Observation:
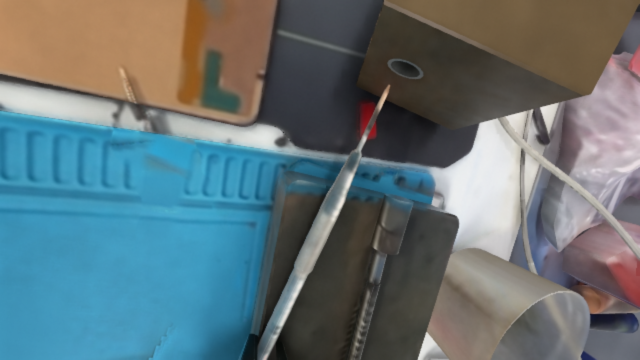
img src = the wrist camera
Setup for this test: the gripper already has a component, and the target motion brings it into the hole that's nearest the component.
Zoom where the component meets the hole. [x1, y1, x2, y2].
[310, 20, 460, 170]
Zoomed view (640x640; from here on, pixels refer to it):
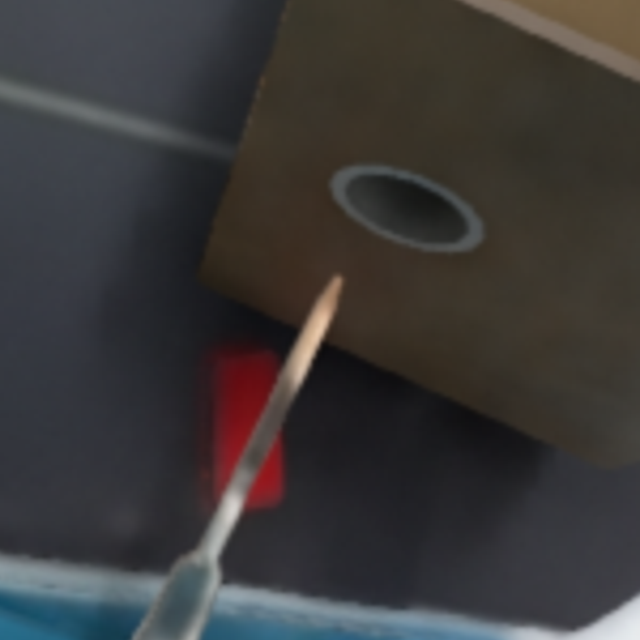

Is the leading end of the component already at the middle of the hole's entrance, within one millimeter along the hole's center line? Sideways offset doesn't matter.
no

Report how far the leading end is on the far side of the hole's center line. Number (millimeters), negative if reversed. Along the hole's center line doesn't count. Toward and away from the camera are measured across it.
3.9

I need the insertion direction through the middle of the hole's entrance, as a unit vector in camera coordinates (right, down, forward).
[0.42, -0.91, -0.08]

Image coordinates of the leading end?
(339, 276)

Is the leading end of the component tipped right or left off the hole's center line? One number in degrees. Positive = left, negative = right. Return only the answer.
0

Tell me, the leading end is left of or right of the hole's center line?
left

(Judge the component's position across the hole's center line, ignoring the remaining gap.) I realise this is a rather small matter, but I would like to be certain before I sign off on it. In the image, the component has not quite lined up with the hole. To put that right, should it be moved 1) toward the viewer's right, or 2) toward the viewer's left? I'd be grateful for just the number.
1

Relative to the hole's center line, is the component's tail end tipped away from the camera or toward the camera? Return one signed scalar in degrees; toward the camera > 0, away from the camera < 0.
-4

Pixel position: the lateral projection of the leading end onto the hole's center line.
(377, 271)

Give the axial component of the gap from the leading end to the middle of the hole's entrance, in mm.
4.8

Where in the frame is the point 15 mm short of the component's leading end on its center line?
(254, 456)

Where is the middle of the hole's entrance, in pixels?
(405, 210)

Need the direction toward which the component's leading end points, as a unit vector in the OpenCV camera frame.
[0.41, -0.90, -0.15]

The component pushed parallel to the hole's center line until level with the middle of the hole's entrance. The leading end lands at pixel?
(366, 218)

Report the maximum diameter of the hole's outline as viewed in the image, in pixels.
130

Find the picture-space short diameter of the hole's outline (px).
55

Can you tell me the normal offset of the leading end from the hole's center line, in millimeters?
4.6
